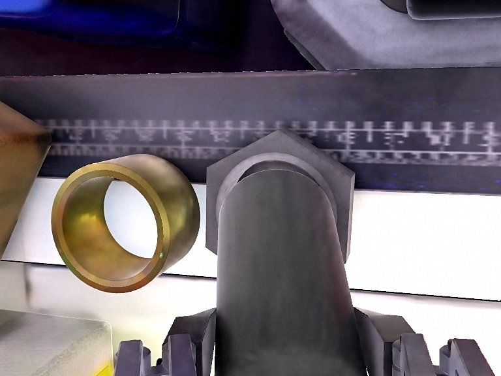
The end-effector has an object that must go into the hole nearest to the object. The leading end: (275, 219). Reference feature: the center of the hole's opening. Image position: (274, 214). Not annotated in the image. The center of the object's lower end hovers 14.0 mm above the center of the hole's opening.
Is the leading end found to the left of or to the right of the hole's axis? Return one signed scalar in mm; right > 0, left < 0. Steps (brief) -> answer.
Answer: Leading end at (275, 219), hole at (274, 214)
Gap along the axis ≈ 14.0 mm
Pushed straight in, it lands at (281, 213)
Its miss has a component of 6.8 px right
Scale that way ≈ 1.71 px/mm
Offset = 6.8 / 1.71 = 4.0 mm
Final answer: 4.0

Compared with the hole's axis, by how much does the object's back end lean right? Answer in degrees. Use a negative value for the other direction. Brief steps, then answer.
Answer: Leading end at (275, 219)
50 mm back along its center line: (280, 273)
If it were straight, that would be at (249, 242)
The difference has a component of 28.8 px right
At about 2.11 px/mm, that's 28.8 / 2.11 = 13.6 mm
Its back end leans asin(13.6 / 50) = 16° that way, so its leading end points left
Final answer: 16

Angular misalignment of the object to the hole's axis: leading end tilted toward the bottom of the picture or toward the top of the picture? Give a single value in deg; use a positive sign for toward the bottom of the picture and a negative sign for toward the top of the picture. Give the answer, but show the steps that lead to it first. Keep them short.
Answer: Leading end at (275, 219)
50 mm back along its center line: (280, 273)
If it were straight, that would be at (249, 242)
The difference has a component of 30.2 px toward the bottom of the picture
At about 2.09 px/mm, that's 30.2 / 2.09 = 14.4 mm
Its back end leans asin(14.4 / 50) = 17° that way, so its leading end points toward the top of the picture
Final answer: -17

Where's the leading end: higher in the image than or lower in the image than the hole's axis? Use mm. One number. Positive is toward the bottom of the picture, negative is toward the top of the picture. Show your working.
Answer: Leading end at (275, 219), hole at (274, 214)
Gap along the axis ≈ 14.0 mm
Pushed straight in, it lands at (281, 213)
Its miss has a component of 1.4 px toward the top of the picture
Scale that way ≈ 1.72 px/mm
Offset = 1.4 / 1.72 = 0.8 mm
Final answer: -0.8

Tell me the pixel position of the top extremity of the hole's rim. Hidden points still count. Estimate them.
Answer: (274, 160)

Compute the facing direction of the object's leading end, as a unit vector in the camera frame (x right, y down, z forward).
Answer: [-0.01, -0.45, 0.89]

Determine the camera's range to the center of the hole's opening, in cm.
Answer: 31.6 cm

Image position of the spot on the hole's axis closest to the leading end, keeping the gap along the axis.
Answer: (268, 220)
